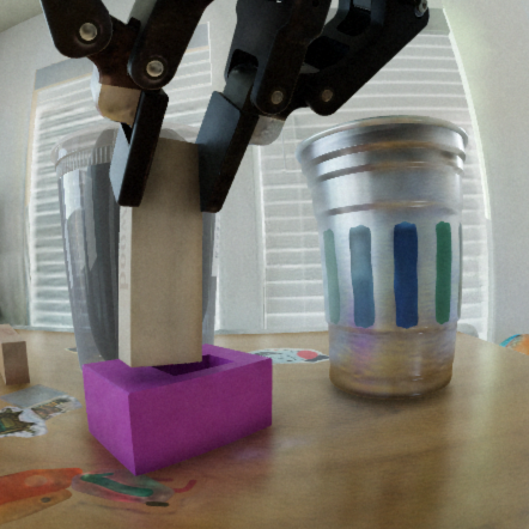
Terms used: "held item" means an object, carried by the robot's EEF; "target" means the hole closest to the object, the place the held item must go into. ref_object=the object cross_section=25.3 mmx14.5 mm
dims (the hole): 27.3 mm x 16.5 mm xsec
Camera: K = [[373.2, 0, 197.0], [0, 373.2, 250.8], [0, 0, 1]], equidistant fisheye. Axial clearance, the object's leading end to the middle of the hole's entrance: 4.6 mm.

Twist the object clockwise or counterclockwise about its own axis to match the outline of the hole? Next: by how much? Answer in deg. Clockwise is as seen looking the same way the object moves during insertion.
counterclockwise, 9°
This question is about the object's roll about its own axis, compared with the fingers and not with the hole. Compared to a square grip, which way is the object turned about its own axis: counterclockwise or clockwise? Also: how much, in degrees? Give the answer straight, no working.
counterclockwise, 1°
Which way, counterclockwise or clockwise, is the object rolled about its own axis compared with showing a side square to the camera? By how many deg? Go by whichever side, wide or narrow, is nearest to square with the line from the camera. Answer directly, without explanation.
counterclockwise, 22°
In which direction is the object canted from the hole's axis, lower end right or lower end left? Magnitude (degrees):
left, 2°
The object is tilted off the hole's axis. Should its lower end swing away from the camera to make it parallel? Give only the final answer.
yes
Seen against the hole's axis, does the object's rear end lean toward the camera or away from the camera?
away
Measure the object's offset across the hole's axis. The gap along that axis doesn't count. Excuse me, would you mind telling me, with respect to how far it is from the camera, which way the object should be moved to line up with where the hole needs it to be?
Farther from the camera
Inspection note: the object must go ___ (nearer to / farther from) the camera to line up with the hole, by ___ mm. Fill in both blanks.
Farther from, 11.1 mm
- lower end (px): (159, 361)
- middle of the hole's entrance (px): (193, 364)
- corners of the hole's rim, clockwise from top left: (150, 366), (208, 354), (235, 361), (174, 376)
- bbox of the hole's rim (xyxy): [150, 354, 235, 376]
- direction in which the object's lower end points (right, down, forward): [0.00, 1.00, -0.09]
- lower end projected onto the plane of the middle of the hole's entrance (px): (160, 373)
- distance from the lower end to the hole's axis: 16.2 mm
